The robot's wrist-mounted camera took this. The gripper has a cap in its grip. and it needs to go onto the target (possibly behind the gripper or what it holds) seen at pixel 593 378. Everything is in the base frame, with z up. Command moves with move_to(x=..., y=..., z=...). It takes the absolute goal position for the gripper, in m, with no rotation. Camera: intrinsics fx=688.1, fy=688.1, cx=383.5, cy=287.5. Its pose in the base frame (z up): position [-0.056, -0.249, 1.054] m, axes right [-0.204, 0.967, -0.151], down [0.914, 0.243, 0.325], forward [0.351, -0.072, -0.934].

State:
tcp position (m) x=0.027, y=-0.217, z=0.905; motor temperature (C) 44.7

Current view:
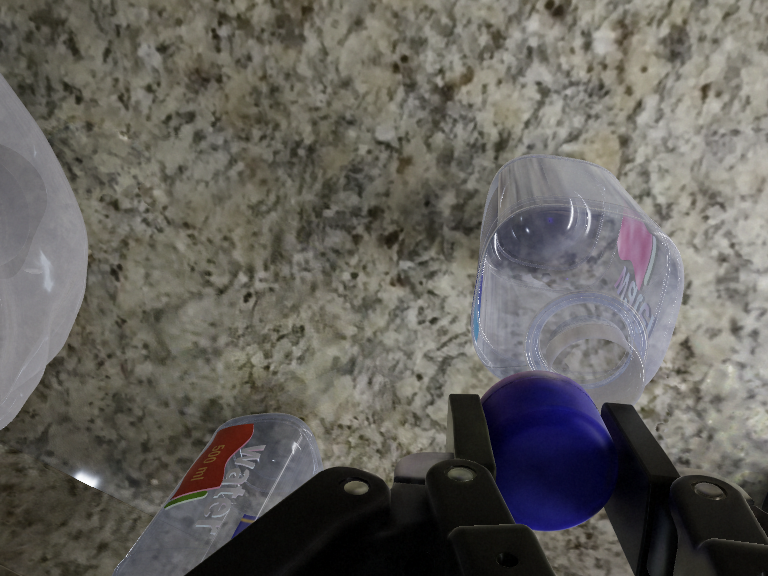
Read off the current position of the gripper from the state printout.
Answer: x=0.027, y=-0.217, z=0.905
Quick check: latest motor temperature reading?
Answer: 44.7 C
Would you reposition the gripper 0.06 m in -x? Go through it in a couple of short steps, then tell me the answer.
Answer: Now at x=0.027, y=-0.217, z=0.905
Move by x=-0.060, y=0.000, z=0.000
x: 0.027 - 0.060 = -0.033
y: -0.217 + 0.000 = -0.217
z: 0.905 + 0.000 = 0.905
Answer: move_to(x=-0.033, y=-0.217, z=0.905)
